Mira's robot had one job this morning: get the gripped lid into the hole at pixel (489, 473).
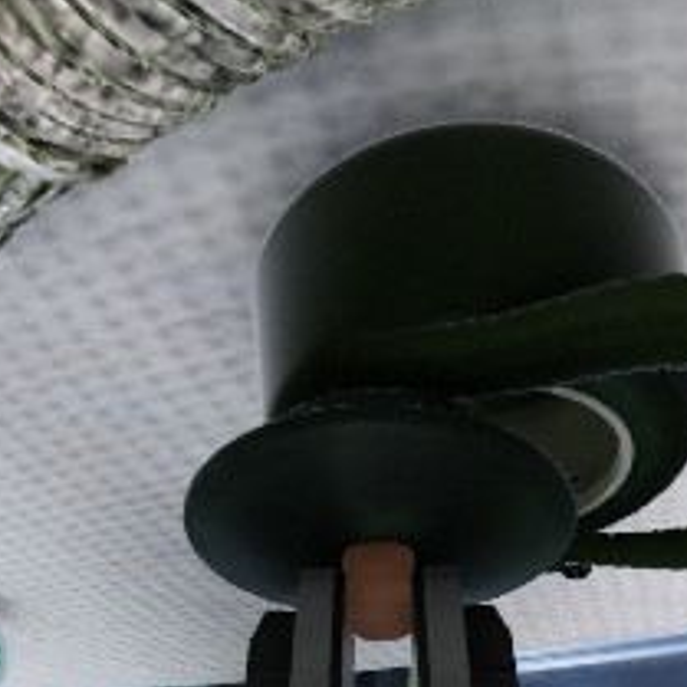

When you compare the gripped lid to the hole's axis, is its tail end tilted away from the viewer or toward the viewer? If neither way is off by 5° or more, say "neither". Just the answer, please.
neither

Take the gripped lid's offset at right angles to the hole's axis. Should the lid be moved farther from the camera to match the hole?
Yes
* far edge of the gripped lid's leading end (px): (391, 533)
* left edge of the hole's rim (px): (353, 481)
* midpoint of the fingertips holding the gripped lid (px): (382, 641)
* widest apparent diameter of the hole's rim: 269 px
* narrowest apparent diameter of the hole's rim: 144 px
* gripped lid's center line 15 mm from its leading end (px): (380, 551)
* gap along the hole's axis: 11 mm
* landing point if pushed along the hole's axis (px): (379, 417)
